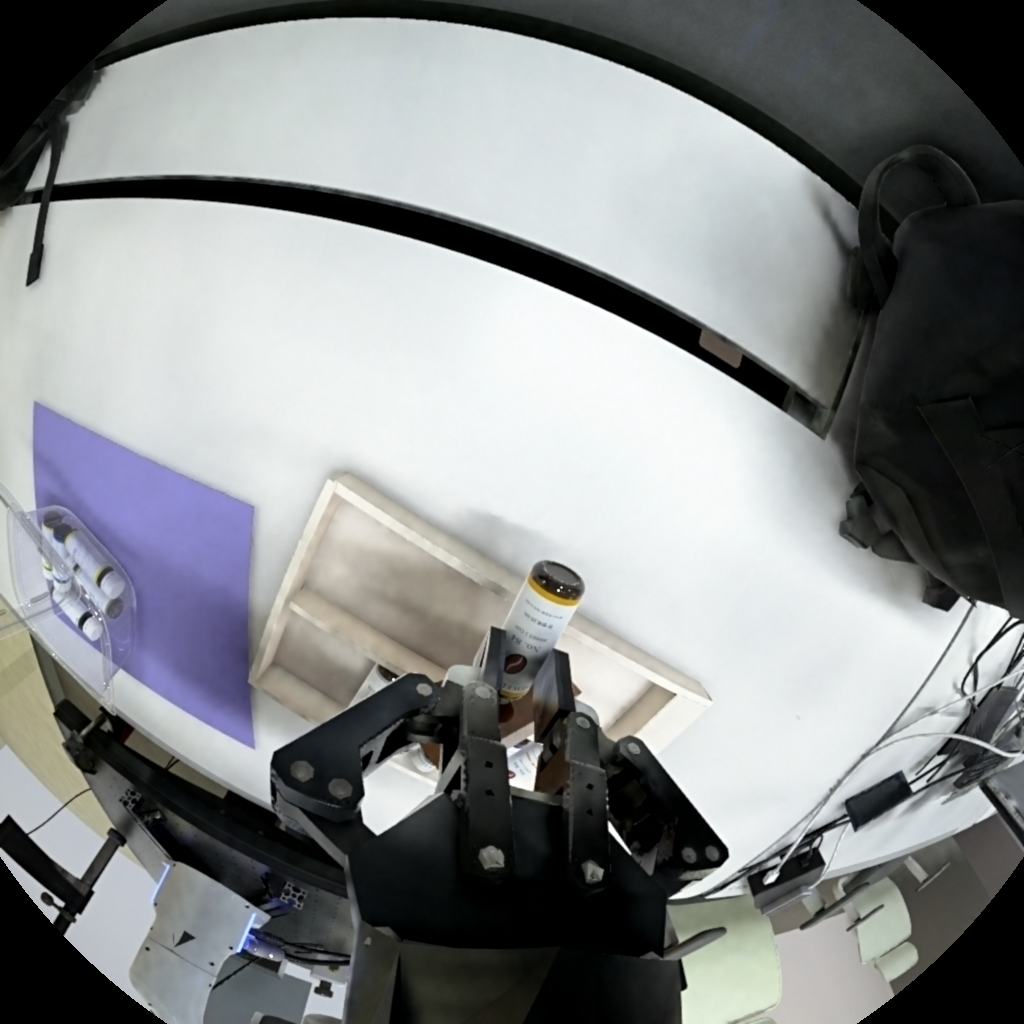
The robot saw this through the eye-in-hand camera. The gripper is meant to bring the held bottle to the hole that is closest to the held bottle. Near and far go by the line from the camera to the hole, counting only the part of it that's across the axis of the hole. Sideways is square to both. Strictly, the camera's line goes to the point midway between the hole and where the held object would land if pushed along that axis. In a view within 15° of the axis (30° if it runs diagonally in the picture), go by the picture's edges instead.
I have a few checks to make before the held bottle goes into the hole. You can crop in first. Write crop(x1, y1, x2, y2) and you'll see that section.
crop(450, 530, 670, 750)
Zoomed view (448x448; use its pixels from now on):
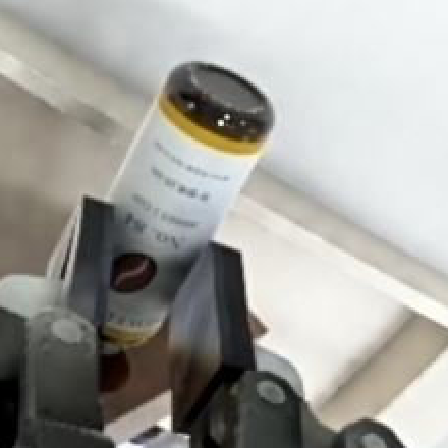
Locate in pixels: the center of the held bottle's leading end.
(97, 328)
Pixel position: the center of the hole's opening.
(87, 351)
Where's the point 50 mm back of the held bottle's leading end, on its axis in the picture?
(187, 164)
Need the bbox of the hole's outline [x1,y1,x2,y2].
[43, 312, 129, 392]
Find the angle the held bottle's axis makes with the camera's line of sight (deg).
49°
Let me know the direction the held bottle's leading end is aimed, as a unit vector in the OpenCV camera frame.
[-0.38, 0.87, 0.31]
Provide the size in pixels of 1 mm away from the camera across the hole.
2.5
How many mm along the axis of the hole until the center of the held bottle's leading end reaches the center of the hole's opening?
8.4 mm
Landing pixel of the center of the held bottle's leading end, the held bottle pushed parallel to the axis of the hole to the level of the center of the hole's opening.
(78, 349)
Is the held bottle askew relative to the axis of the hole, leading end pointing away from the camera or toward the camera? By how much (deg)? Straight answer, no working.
away, 6°
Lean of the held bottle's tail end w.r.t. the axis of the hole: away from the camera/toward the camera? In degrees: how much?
toward, 6°
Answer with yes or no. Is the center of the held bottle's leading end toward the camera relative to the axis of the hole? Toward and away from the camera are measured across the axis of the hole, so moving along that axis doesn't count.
yes
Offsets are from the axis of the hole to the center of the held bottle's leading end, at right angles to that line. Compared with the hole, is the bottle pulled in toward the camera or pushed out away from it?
Pulled in
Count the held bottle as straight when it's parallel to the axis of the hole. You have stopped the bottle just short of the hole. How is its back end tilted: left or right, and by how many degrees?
Left, 10°
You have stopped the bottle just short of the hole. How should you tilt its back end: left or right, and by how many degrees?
Right, 10°
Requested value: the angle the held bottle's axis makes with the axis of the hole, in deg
12°
